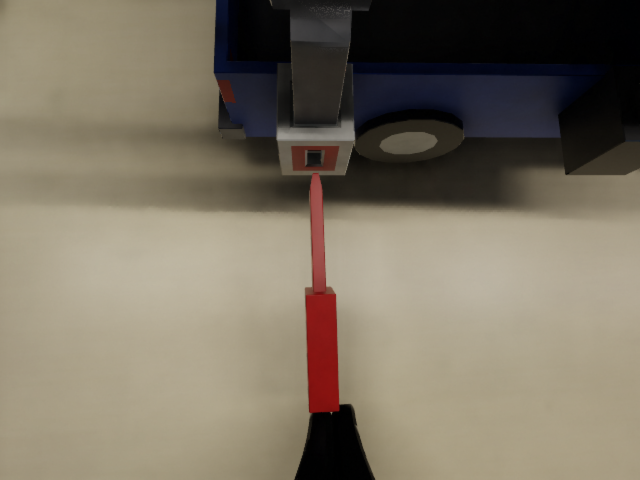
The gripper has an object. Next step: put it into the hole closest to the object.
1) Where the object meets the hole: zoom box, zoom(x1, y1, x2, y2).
zoom(240, 140, 410, 310)
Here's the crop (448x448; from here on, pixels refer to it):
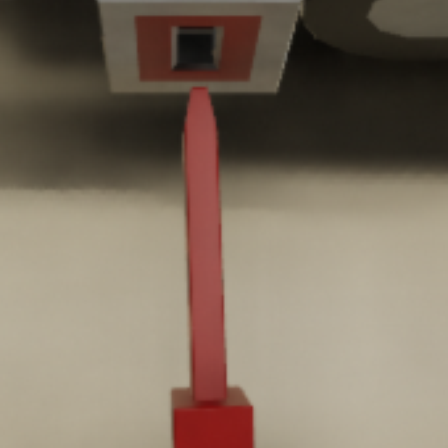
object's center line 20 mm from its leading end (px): [203, 252]
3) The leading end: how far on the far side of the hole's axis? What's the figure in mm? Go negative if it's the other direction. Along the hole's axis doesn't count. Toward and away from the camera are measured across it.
5.4
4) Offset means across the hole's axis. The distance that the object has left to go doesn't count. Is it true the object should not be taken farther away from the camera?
Yes
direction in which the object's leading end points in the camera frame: [-0.03, -1.00, -0.02]
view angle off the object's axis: 83 degrees
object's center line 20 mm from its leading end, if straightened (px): [198, 250]
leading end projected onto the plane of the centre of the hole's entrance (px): [198, 65]
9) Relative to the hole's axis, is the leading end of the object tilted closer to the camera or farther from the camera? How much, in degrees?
11 degrees closer
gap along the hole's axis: 3.1 mm
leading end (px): [198, 89]
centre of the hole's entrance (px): [196, 49]
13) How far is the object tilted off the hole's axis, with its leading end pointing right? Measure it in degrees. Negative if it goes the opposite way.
-1
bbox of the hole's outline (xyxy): [174, 28, 220, 68]
